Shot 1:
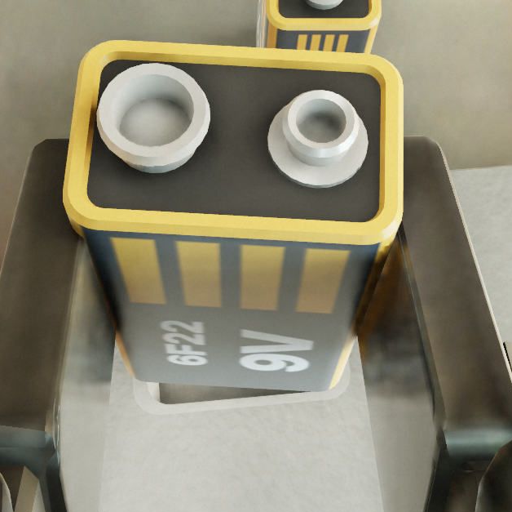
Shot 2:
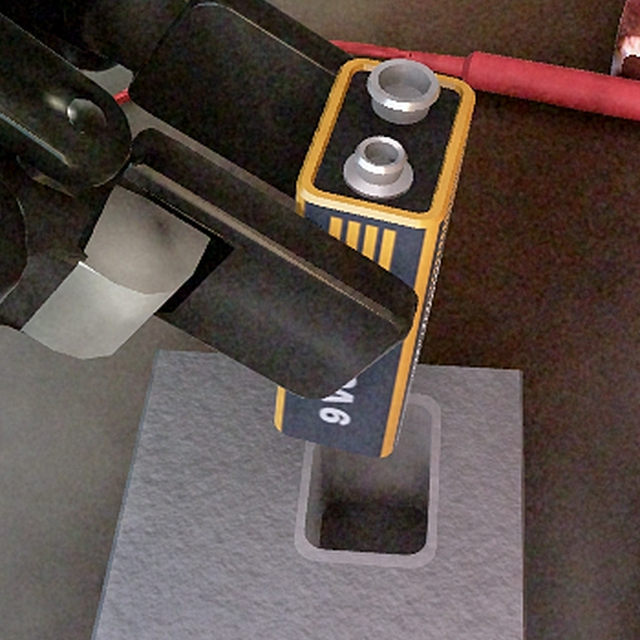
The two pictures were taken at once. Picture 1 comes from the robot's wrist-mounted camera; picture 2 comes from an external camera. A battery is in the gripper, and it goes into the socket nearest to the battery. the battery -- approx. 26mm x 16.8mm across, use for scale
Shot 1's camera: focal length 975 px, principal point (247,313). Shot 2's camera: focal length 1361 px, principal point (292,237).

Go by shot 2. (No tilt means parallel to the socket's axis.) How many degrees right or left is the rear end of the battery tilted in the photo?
6° right.
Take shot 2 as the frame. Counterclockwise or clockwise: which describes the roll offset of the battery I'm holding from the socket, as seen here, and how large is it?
Clockwise, 9°.
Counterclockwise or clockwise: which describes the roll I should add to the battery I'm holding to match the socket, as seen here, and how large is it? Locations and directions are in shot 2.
Counterclockwise, 9°.
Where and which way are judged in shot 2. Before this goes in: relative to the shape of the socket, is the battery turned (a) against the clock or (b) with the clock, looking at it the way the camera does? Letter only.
b
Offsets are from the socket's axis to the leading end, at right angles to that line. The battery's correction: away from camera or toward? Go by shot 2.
Toward the camera.
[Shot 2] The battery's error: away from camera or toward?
Away from the camera.
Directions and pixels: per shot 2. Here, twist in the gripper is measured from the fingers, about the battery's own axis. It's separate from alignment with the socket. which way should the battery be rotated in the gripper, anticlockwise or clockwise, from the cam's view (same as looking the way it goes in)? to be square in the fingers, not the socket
anticlockwise
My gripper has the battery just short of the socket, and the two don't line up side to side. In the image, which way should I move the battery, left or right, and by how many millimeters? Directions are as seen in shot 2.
Right, 3 mm
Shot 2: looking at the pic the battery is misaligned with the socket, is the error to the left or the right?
to the left
